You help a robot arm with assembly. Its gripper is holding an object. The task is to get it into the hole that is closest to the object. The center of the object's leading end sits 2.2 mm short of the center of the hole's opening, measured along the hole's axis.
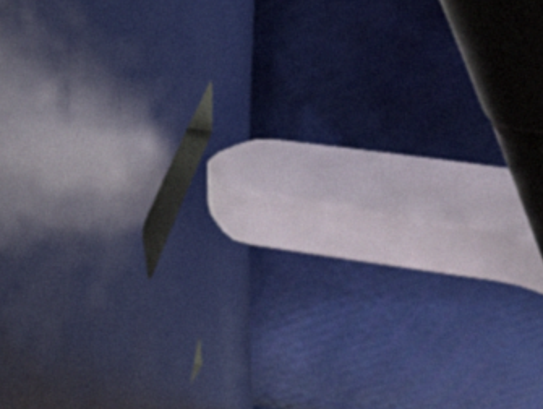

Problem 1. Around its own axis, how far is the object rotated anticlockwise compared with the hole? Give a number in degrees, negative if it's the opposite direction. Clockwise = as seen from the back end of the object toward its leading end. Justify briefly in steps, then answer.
Across its leading end, its midline runs from x=207, y=156 to x=208, y=209
Matched to the hole, that would run from x=206, y=159 to x=209, y=205
So it's rolled about 11° clockwise
Answer: -11

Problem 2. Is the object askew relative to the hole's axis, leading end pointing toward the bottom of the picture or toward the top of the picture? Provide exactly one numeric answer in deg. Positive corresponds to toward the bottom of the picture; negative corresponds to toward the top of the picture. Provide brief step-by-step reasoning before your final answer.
Leading end at x=208, y=183
20 mm back along its center line: x=485, y=220
If it were straight, that would be at x=483, y=230
The difference has a component of 10.2 px toward the top of the picture
At about 14.15 px/mm, that's 10.2 / 14.15 = 0.7 mm
Its back end leans asin(0.7 / 20) = 2° that way, so its leading end points toward the bottom of the picture
Answer: 2

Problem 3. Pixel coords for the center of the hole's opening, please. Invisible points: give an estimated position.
x=180, y=174

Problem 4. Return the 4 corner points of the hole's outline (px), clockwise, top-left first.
x=212, y=77, x=212, y=131, x=149, y=284, x=141, y=228

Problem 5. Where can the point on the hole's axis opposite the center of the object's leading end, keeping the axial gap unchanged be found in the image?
x=210, y=179

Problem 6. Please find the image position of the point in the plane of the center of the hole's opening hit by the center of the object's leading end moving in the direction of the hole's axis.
x=178, y=178
